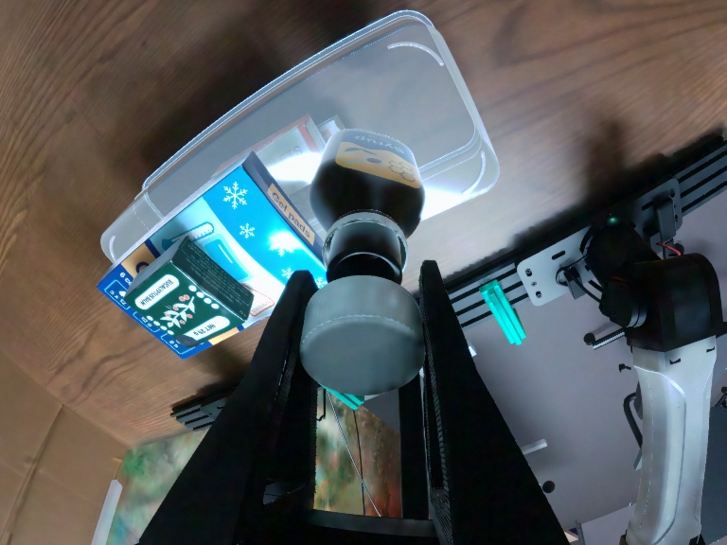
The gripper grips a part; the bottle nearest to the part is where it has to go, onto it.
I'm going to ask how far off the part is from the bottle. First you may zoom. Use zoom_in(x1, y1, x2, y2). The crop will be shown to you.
zoom_in(230, 190, 470, 430)
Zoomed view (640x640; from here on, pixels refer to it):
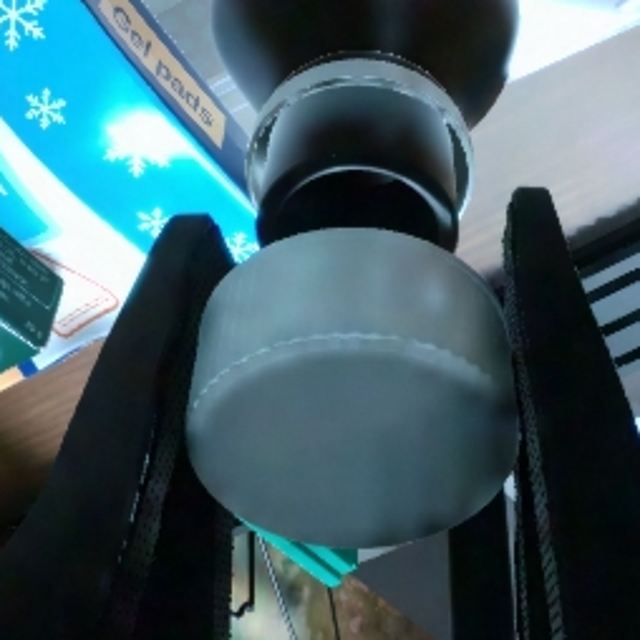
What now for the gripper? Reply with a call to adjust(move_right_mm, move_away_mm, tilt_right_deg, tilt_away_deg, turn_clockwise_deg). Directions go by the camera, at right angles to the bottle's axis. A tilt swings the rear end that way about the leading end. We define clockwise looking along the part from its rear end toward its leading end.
adjust(-0.2, 5.2, -1, 1, 0)
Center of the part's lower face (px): [354, 350]
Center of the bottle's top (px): [357, 237]
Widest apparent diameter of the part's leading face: 309 px
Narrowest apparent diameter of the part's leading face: 224 px
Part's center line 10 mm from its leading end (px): [352, 427]
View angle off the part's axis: 44.0°
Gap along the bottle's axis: 24.4 mm
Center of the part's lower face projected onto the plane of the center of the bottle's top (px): [360, 202]
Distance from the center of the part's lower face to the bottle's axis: 5.2 mm
